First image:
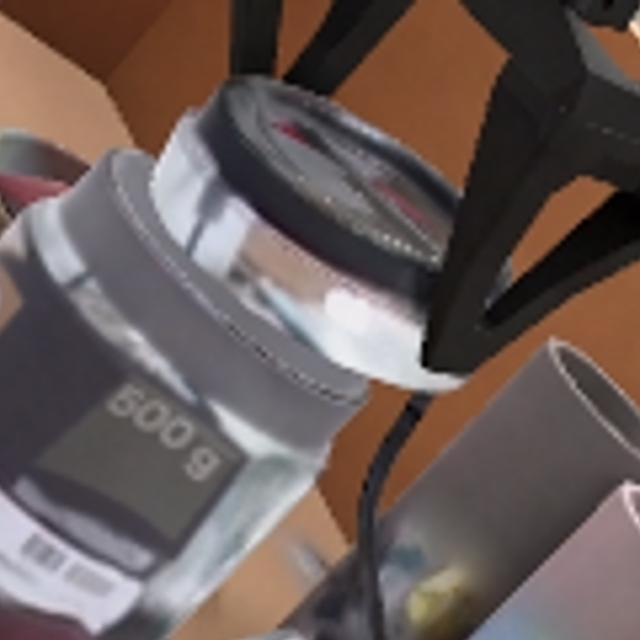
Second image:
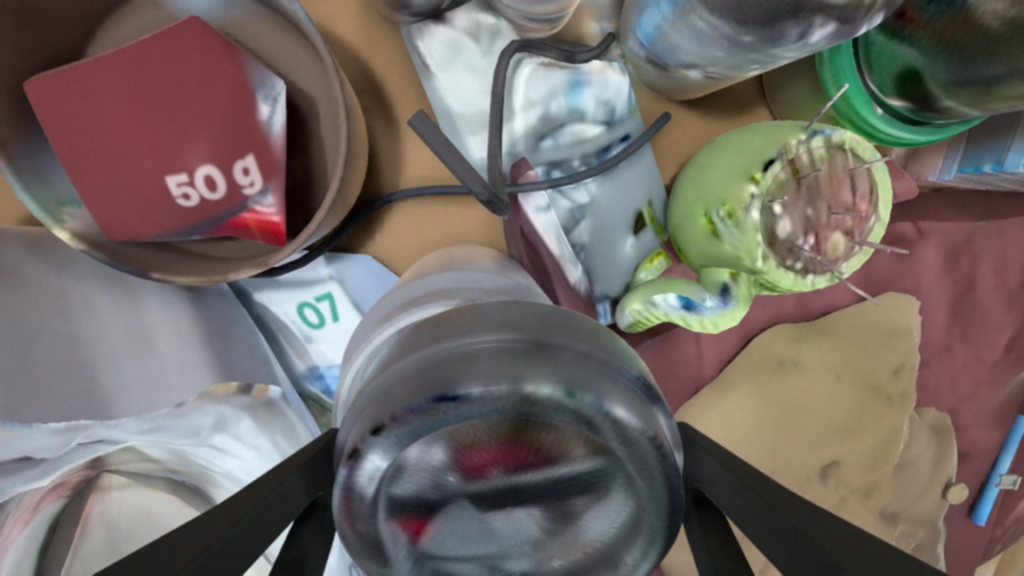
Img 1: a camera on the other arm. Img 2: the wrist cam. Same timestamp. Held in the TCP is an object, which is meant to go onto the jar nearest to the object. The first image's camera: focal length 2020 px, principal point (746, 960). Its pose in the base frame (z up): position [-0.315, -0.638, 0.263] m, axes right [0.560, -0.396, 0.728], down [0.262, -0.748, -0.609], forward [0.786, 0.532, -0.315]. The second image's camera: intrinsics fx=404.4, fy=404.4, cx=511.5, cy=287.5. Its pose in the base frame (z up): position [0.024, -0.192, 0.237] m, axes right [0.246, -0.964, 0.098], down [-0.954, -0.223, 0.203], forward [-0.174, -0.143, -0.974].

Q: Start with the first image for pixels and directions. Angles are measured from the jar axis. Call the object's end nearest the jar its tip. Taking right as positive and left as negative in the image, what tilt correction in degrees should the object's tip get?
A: -12.2°
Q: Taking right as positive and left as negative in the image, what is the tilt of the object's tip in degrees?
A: 12.2°
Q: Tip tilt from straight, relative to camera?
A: 6.0° away from the camera.
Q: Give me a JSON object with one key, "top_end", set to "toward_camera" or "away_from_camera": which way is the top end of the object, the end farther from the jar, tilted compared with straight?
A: {"top_end": "toward_camera"}
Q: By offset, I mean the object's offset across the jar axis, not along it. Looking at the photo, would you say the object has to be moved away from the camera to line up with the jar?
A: Yes
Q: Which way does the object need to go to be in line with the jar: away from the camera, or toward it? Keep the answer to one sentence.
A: It needs to go away from the camera.
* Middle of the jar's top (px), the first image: (245, 275)
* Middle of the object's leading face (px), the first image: (317, 278)
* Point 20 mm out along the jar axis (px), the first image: (299, 215)
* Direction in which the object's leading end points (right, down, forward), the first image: [-0.57, 0.67, 0.47]
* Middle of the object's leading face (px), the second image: (508, 433)
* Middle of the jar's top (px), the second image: (464, 424)
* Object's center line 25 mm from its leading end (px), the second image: (509, 515)
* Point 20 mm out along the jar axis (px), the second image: (463, 465)
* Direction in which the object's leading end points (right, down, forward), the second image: [-0.01, -0.41, 0.91]
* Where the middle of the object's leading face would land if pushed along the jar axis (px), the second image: (505, 409)
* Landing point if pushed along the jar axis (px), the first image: (280, 318)
